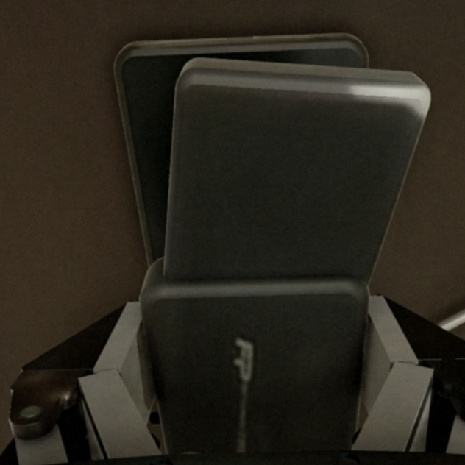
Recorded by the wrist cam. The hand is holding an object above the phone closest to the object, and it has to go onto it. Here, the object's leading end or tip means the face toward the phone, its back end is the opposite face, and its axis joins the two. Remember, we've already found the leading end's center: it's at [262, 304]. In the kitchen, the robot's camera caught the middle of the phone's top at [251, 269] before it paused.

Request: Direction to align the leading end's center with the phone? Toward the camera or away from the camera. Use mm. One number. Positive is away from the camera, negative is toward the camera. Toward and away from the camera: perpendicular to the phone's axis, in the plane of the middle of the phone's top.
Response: 12.5
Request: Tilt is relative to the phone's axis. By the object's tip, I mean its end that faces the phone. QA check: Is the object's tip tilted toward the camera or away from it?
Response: The tip is tilted 3° away from the camera.
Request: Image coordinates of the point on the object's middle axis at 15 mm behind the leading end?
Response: [263, 337]
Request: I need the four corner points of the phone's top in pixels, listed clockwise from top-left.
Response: [108, 48], [371, 37], [341, 410], [174, 416]
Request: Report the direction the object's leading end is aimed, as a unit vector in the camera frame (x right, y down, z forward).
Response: [-0.01, -0.54, 0.84]
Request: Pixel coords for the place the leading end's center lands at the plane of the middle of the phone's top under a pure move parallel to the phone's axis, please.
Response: [259, 238]
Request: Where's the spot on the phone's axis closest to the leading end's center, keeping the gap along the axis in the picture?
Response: [252, 337]
